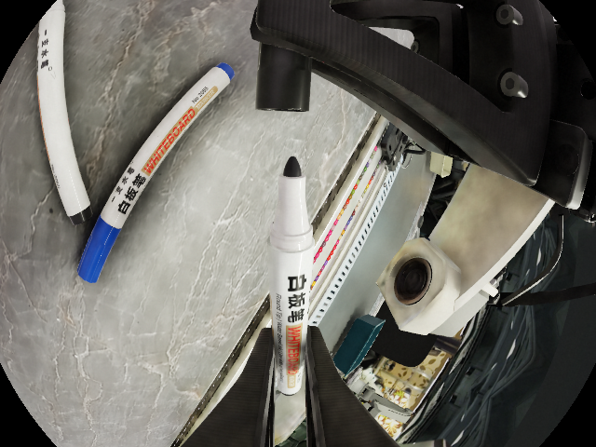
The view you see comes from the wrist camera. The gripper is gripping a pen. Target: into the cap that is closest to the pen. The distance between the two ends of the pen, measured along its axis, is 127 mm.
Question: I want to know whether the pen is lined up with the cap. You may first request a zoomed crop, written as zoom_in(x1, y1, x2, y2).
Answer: zoom_in(180, 60, 400, 280)
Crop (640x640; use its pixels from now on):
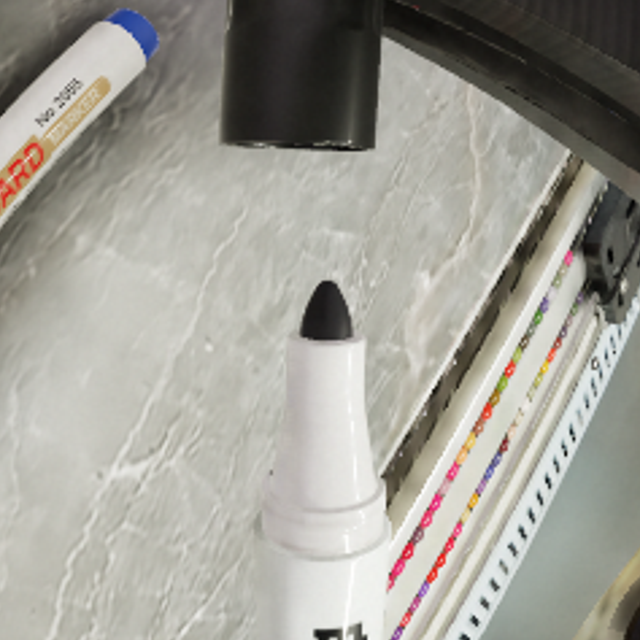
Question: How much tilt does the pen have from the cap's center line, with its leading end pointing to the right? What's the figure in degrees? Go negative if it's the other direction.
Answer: -2
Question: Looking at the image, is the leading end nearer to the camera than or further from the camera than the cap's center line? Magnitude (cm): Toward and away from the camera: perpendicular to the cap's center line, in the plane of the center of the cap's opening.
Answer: Unclear from this view: somewhere between 1.30 cm nearer and 0.80 cm further. A closer look or another angle would help.
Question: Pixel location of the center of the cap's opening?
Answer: (296, 146)
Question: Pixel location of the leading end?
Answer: (327, 279)
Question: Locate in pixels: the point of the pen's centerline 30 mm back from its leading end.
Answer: (321, 574)
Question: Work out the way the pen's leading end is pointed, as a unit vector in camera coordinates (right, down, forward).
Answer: [0.03, -0.90, -0.44]
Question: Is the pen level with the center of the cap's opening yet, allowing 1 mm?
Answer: No
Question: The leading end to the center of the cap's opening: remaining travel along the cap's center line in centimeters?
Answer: 1.15 cm
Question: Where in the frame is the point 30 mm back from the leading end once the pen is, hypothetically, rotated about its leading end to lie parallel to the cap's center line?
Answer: (313, 575)
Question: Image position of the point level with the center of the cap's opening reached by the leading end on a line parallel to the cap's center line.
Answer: (335, 145)
